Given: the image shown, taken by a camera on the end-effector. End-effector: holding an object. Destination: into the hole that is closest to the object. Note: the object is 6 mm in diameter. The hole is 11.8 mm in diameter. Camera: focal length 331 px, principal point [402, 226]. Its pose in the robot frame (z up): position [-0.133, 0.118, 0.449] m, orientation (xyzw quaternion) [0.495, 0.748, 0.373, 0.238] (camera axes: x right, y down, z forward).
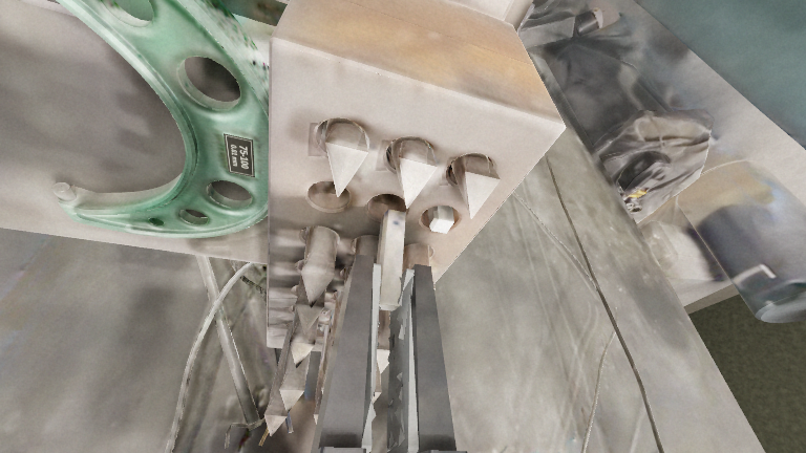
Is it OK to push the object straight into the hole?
Not yet. Tilt the object's back end 4° right and 10° closer to the camera, pivoting on its leading end. Then push it straight in.
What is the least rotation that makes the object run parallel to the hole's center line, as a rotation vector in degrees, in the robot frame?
[0, -11, 0]
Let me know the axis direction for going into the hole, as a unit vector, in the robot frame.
[0.00, 0.00, -1.00]
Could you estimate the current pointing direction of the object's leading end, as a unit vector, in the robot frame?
[-0.19, 0.00, -0.98]
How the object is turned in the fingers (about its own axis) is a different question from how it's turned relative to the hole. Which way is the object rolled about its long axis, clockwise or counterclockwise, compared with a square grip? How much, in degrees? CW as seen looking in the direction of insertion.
0°
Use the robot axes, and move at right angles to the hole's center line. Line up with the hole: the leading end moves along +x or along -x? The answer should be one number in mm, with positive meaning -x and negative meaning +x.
-1
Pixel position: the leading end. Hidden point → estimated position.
[392, 215]
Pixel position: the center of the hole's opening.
[386, 209]
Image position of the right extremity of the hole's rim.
[407, 209]
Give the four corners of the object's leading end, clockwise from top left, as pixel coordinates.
[385, 208], [405, 212], [399, 221], [380, 217]
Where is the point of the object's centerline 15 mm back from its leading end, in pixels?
[388, 263]
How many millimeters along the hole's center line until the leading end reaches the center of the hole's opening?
2 mm
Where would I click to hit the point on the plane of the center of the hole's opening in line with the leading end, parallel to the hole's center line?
[392, 209]
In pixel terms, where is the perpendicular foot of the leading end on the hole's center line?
[386, 215]
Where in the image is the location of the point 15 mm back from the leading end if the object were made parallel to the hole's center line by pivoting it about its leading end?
[392, 259]
